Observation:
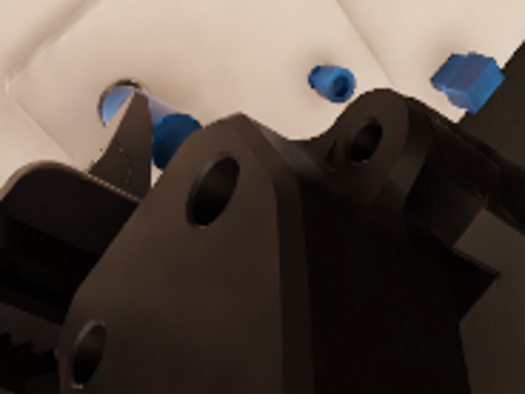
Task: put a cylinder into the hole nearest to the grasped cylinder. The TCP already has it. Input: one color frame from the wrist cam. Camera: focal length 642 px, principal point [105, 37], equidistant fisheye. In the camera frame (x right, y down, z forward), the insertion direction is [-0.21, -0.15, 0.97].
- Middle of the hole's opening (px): [124, 106]
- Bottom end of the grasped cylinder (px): [124, 109]
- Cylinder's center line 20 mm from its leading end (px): [143, 121]
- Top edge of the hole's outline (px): [124, 80]
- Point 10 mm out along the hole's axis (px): [131, 114]
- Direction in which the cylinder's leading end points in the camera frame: [-0.24, -0.07, 0.97]
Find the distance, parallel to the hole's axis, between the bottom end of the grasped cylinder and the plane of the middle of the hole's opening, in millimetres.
Can't tell exactly at this size: probably 0 to 21 mm. A closer look would help.
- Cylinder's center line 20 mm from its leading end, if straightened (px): [140, 127]
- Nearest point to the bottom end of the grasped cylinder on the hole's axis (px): [125, 107]
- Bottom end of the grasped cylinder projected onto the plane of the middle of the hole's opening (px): [123, 108]
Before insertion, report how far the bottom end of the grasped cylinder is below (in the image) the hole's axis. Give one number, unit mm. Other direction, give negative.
1
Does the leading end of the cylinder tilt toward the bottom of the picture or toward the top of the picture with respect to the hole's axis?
Down
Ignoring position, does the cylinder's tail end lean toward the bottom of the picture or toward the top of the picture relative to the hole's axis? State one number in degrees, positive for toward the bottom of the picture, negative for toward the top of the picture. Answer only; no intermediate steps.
-5
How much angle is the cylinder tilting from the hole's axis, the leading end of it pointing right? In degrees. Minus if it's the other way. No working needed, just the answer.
-2
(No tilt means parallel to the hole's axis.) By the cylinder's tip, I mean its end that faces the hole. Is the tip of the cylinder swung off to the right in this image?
No.
